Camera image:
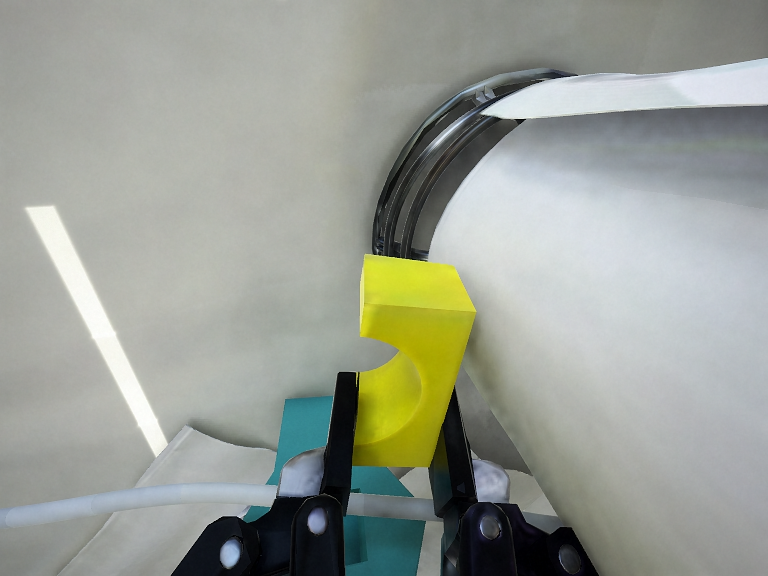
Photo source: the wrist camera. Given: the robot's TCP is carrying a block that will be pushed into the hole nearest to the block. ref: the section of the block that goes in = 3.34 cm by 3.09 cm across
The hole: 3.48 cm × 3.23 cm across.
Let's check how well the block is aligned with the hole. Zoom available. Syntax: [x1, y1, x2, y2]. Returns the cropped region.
[160, 136, 600, 576]
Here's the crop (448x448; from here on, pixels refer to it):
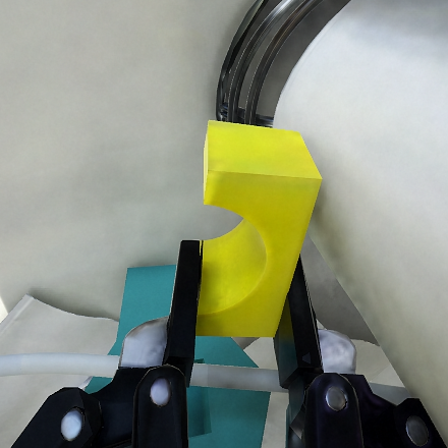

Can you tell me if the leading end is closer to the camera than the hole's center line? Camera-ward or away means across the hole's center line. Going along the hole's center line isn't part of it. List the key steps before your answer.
Leading end at [232, 295], hole at [177, 397]
Gap along the axis ≈ 82.1 mm
Pushed straight in, it lands at [207, 416]
Its miss has a component of 13.2 px closer to the camera
Scale that way ≈ 2.31 px/mm
Offset = 13.2 / 2.31 = 5.7 mm
Final answer: Yes

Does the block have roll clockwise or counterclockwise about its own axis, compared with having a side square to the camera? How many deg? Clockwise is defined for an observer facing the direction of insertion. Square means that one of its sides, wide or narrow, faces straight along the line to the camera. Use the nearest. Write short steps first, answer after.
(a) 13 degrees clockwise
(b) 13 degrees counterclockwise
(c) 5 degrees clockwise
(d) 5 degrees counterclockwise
Across its leading end, its midline runs from [190, 293] to [273, 298]
Square to the camera, that would run from [191, 286] to [273, 305]
So it's rolled about 13° counterclockwise
Final answer: b

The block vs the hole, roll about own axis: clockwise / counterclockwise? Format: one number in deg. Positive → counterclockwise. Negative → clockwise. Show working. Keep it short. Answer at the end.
Across its leading end, its midline runs from [190, 293] to [273, 298]
Matched to the hole, that would run from [190, 300] to [271, 291]
So it's rolled about 11° clockwise
Final answer: -11

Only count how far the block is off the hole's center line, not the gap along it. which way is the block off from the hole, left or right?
right

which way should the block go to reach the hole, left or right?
left

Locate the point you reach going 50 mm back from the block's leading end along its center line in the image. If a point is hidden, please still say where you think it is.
[255, 179]

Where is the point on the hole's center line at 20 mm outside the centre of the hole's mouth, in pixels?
[180, 373]

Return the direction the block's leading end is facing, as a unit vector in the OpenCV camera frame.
[-0.14, 0.88, 0.45]
